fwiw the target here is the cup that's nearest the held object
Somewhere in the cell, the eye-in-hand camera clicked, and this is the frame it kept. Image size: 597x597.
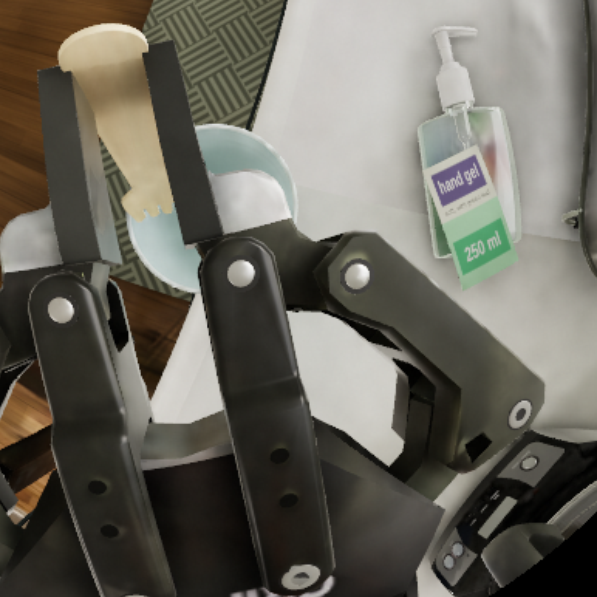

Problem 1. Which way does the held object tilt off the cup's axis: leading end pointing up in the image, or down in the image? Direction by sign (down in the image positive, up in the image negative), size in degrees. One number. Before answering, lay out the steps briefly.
Leading end at [161, 214]
50 mm back along its center line: [153, 191]
If it were straight, that would be at [126, 202]
The difference has a component of 10.7 px up in the image
At about 2.46 px/mm, that's 10.7 / 2.46 = 4.3 mm
Its back end leans asin(4.3 / 50) = 5° that way, so its leading end points down in the image
Answer: 5
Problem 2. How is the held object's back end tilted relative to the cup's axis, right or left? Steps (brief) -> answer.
Leading end at [161, 214]
50 mm back along its center line: [153, 191]
If it were straight, that would be at [126, 202]
The difference has a component of 25.6 px right
At about 2.4 px/mm, that's 25.6 / 2.4 = 10.7 mm
Its back end leans asin(10.7 / 50) = 12° that way, so its leading end points left
Answer: right
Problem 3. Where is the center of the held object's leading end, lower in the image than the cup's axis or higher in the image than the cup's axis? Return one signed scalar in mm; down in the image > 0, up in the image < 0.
2.9
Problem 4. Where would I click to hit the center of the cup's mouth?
[208, 207]
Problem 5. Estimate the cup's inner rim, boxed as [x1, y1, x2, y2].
[130, 127, 293, 289]
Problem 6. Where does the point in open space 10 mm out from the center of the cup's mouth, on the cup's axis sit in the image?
[204, 205]
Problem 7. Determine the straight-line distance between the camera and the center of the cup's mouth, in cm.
22.8 cm
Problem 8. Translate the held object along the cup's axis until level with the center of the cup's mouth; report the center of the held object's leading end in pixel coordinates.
[164, 215]
